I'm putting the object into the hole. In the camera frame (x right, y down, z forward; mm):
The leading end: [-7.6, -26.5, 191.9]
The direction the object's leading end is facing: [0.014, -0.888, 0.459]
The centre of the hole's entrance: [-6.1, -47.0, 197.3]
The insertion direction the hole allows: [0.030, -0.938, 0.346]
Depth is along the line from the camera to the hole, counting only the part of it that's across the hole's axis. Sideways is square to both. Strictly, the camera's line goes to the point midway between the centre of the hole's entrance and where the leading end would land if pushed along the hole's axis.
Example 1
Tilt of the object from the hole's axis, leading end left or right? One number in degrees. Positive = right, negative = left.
0
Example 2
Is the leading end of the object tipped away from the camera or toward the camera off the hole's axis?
Away
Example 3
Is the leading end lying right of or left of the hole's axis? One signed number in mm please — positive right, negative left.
-1
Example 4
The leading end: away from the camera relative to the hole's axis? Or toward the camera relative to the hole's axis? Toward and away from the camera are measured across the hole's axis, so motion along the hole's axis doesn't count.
Away
